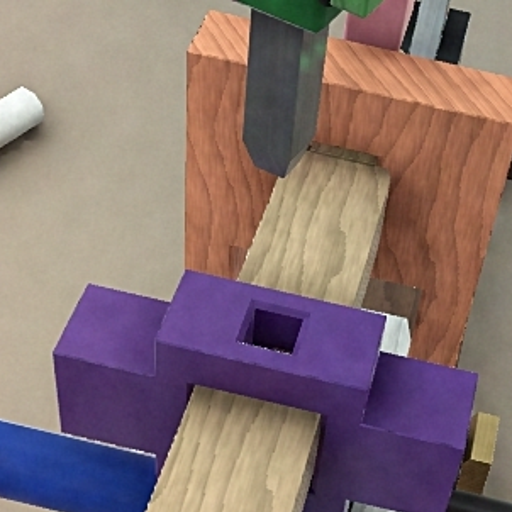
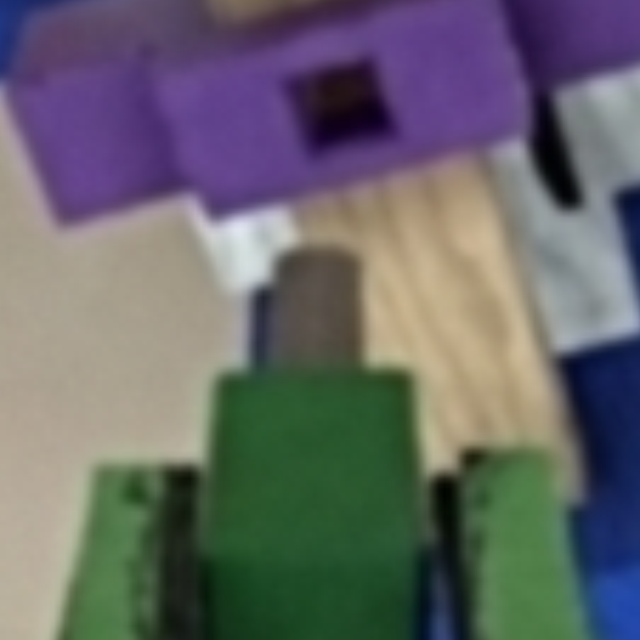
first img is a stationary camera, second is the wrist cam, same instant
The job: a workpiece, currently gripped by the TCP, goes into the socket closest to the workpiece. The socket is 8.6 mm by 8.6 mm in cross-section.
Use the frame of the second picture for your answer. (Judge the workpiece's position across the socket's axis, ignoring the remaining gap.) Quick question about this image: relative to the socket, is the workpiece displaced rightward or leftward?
It's displaced leftward.
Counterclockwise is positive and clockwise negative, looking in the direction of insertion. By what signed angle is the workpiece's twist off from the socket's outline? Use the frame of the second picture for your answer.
-16°
